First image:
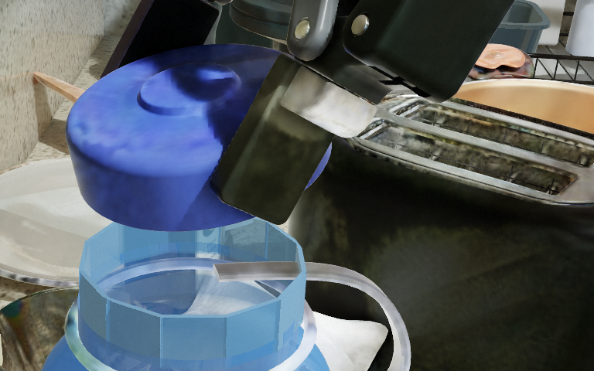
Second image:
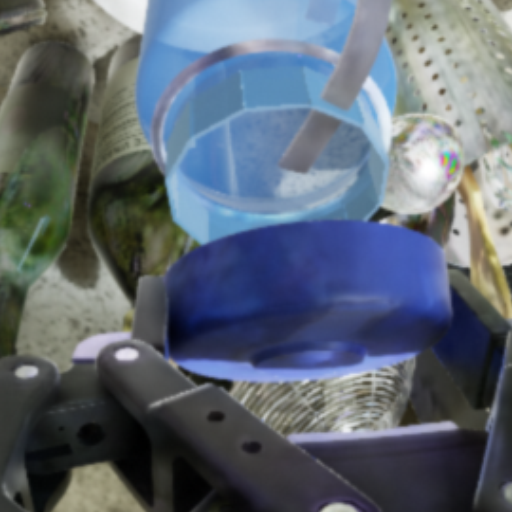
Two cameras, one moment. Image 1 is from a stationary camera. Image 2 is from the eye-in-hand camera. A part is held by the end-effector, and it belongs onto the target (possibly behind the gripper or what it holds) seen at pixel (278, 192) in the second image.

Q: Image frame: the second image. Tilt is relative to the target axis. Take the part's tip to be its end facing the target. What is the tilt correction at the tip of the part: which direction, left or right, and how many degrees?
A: Left, 3°
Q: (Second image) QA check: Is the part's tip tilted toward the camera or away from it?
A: The tip is tilted 14° toward the camera.
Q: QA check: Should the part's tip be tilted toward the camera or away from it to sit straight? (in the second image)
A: The tip should be tilted 14° away from the camera.
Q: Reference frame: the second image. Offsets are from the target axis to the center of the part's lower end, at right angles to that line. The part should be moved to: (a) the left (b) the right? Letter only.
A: a
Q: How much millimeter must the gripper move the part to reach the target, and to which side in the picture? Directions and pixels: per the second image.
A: 4.1 mm to the left
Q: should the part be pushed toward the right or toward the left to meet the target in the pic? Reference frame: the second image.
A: toward the left
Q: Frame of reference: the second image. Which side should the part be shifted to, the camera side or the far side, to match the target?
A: The far side, 1.0 mm.
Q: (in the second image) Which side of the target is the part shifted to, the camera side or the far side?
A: The camera side, 1.0 mm.
